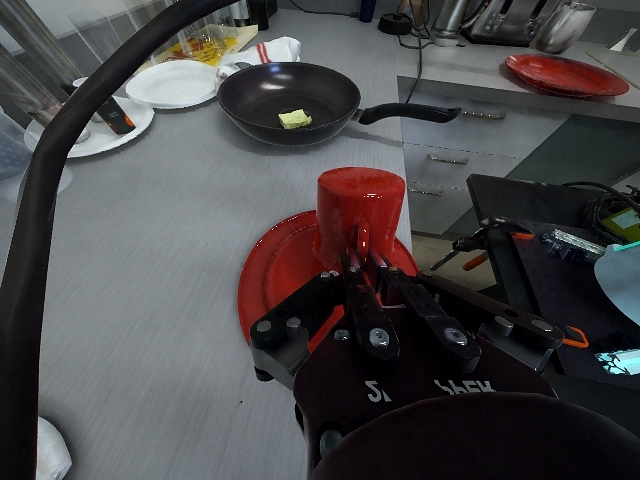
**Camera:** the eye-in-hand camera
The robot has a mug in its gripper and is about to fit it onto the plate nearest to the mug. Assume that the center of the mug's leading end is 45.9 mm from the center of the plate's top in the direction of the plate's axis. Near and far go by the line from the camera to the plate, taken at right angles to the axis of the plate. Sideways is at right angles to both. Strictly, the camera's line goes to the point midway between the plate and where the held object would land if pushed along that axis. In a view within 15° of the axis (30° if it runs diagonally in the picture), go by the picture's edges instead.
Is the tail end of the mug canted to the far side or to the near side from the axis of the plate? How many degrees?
23 degrees to the far side
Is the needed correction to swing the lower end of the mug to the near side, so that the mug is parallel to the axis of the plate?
no
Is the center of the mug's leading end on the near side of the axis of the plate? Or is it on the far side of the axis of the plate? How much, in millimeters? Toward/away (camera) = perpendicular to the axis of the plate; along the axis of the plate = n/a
24.1 mm to the far side
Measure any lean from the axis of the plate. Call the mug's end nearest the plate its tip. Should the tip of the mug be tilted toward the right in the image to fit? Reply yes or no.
no
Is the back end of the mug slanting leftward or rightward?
It slants leftward.
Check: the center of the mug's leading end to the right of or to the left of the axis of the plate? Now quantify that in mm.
8.3 mm right
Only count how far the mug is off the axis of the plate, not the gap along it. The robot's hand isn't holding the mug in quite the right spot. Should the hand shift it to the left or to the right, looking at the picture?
It should shift it to the left.
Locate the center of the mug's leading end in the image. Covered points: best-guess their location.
(352, 248)
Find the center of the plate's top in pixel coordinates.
(334, 277)
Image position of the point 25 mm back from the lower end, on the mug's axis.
(354, 229)
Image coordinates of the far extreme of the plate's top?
(350, 234)
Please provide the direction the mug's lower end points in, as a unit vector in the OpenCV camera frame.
[0.00, 0.82, 0.57]
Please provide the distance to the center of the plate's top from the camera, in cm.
25.7 cm
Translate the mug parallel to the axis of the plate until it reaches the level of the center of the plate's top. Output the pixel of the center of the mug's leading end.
(346, 263)
